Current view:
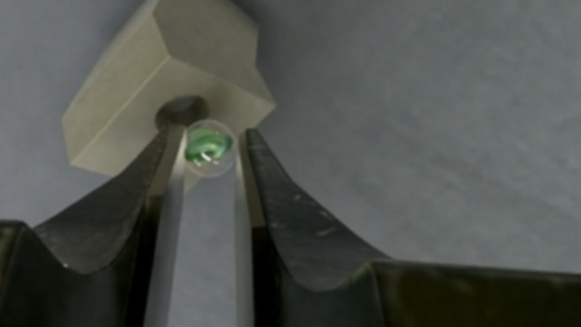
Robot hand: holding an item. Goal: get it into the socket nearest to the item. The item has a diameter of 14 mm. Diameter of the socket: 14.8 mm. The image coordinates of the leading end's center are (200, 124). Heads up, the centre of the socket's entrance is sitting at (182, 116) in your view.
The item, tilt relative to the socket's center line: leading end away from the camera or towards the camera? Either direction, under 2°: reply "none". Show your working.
If it were straight, the item would be seen about 51° from end-on
It's seen about 60° from end-on
Its rear end leans 60 - 51 = 9° away from the camera, so its leading end points towards the camera
So: Towards
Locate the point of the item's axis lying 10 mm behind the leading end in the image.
(212, 158)
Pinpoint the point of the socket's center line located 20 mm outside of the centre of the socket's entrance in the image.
(206, 176)
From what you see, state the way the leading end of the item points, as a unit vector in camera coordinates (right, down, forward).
[-0.28, -0.77, 0.58]
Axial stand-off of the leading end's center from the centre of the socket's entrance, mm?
4.5 mm
